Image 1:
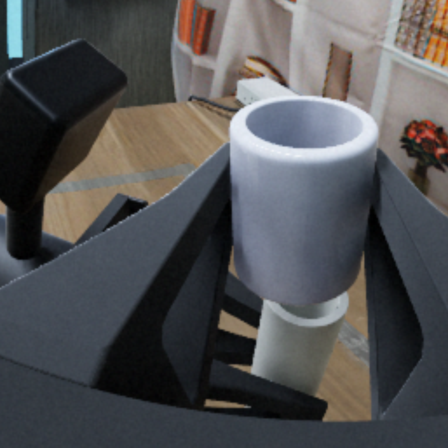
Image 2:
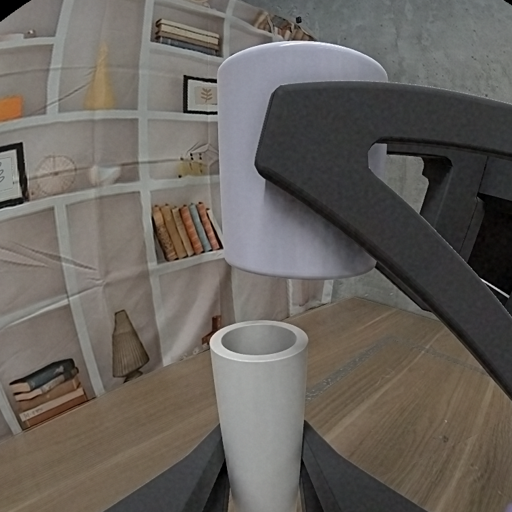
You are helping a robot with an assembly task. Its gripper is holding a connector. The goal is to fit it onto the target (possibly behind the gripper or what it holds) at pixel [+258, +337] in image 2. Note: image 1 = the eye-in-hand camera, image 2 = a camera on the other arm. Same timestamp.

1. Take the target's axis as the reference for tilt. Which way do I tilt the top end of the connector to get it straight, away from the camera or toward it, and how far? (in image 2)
Away from the camera, 6 degrees

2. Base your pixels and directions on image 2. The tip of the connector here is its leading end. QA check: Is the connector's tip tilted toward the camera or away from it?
The tip is tilted 6° away from the camera.

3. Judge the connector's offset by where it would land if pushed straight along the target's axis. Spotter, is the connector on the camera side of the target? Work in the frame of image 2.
Yes

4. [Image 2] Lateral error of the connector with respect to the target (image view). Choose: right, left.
Right
